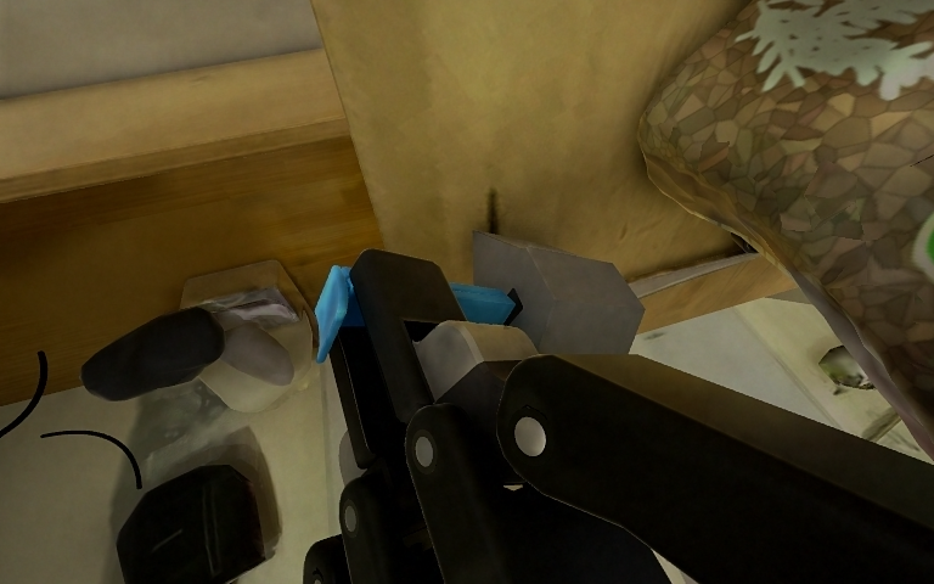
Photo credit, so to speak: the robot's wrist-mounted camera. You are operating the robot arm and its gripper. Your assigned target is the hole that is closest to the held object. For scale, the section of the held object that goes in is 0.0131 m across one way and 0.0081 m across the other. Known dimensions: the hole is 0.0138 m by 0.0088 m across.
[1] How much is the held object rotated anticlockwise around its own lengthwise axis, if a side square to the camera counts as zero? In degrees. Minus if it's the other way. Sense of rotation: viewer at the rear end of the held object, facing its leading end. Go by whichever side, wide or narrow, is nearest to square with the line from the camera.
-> -35.2
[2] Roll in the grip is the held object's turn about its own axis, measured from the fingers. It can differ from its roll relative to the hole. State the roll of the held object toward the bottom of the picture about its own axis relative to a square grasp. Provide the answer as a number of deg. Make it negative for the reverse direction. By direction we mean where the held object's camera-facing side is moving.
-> -11.9
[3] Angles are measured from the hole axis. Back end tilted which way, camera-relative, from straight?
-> Toward the camera.
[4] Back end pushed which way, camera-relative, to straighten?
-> Away from the camera.
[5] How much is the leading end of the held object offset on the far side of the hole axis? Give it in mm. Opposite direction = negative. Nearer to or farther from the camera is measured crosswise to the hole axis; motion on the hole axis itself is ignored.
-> 0.1
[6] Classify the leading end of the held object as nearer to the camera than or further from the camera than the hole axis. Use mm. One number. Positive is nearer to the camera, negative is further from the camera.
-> -0.1
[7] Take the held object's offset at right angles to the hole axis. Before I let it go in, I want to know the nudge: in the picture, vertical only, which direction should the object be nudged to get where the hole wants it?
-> Up
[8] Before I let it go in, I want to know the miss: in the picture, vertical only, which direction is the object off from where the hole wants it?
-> Down
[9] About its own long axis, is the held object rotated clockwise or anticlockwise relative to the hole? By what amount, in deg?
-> anticlockwise, 14.2°
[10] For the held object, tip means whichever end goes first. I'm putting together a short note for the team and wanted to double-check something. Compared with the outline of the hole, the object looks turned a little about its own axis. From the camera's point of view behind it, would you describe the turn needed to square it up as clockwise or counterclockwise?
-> Clockwise
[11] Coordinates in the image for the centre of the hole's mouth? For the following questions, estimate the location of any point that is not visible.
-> [507, 310]
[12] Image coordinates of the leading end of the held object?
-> [498, 312]
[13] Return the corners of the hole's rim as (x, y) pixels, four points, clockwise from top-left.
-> [513, 286], [523, 308], [501, 334], [492, 313]
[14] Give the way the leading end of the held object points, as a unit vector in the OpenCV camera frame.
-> [0.71, 0.09, 0.70]
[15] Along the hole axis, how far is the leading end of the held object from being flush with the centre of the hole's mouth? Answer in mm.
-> 3.2 mm
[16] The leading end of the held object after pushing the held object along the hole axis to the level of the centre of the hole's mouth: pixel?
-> [507, 313]
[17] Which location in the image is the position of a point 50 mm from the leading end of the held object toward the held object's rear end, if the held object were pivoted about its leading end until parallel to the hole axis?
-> [338, 301]
